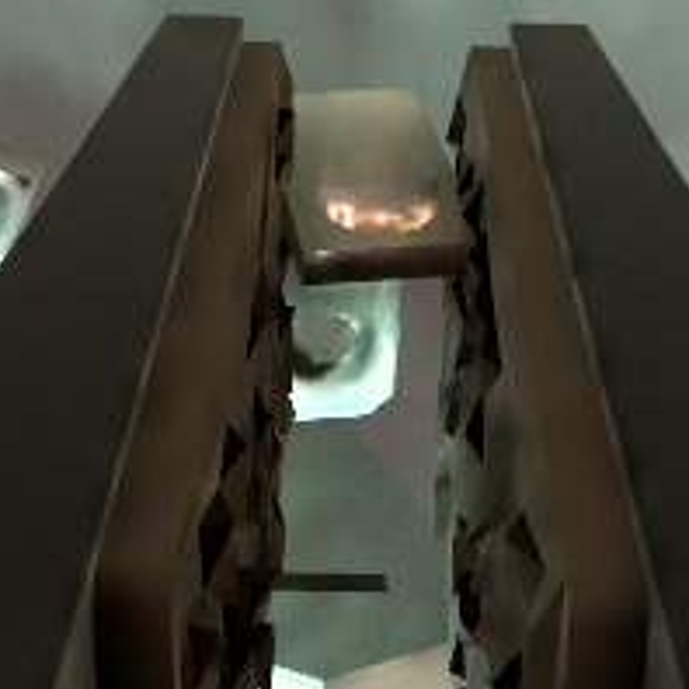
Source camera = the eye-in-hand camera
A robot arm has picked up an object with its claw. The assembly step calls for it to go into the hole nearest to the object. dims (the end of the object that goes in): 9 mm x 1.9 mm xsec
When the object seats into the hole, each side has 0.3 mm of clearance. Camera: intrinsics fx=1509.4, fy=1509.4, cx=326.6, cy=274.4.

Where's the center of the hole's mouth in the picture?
[316, 582]
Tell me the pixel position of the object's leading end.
[317, 408]
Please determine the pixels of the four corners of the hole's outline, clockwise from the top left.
[244, 571], [385, 574], [388, 592], [244, 589]
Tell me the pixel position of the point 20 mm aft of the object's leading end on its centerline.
[336, 133]
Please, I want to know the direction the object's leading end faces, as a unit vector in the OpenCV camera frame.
[-0.06, 0.80, 0.59]
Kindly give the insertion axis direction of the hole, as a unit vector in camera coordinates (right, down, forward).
[-0.04, 0.96, 0.29]
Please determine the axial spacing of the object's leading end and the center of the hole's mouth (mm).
13.9 mm
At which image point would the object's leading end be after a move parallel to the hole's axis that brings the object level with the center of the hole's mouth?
[308, 606]
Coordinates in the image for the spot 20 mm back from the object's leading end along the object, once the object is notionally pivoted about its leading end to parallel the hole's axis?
[332, 91]
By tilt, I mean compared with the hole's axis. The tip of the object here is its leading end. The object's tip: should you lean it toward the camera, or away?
toward
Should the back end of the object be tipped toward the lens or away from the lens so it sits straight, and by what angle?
Away from the lens, 20°
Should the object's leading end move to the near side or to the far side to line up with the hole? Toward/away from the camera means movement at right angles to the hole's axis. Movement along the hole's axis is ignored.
Far side
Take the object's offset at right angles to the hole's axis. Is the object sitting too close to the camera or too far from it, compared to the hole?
Too close
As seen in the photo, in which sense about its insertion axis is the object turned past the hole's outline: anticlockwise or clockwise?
anticlockwise
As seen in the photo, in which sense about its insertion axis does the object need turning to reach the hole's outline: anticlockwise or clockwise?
clockwise
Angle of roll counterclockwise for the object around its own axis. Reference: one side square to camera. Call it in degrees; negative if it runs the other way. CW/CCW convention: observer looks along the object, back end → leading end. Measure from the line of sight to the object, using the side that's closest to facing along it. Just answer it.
13
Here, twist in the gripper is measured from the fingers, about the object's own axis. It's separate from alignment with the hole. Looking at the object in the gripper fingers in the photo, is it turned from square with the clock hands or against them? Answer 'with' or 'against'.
against
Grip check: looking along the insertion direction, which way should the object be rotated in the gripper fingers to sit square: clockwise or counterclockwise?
Clockwise
